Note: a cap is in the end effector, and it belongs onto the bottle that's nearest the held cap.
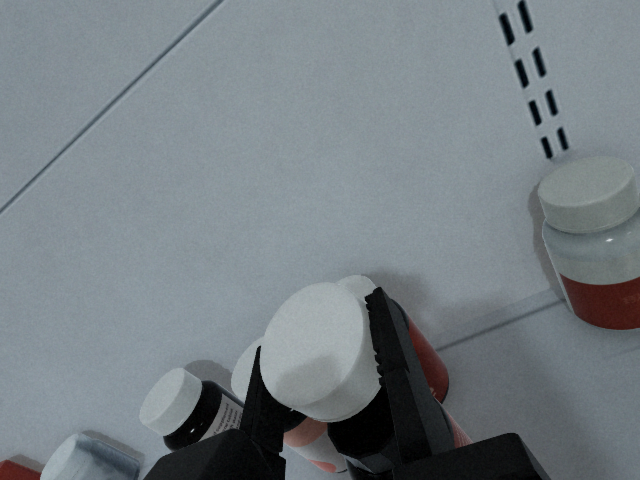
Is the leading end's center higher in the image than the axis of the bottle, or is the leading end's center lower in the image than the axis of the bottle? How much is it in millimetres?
8.1 mm higher
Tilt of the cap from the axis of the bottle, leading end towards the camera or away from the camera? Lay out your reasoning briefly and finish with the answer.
Leading end at [335, 355]
10 mm back along its center line: [321, 346]
If it were straight, that would be at [320, 341]
The difference has a component of 3.0 px towards the camera
At about 1.68 px/mm, that's 3.0 / 1.68 = 1.8 mm
Its tail end leans asin(1.8 / 10) = 10° that way, so its leading end points away from the camera
=> Away
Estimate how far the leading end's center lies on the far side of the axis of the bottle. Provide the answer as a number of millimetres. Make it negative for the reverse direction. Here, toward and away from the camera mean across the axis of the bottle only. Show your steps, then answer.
Leading end at [335, 355], bottle at [363, 409]
Gap along the axis ≈ 42.7 mm
Pushed straight on, it lands at [386, 406]
Its miss has a component of 16.1 px towards the camera
Scale that way ≈ 1.85 px/mm
Offset = 16.1 / 1.85 = 8.7 mm
=> -8.7
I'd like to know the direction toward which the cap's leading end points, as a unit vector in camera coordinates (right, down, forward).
[0.56, 0.55, 0.62]
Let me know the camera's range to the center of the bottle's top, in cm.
18.0 cm
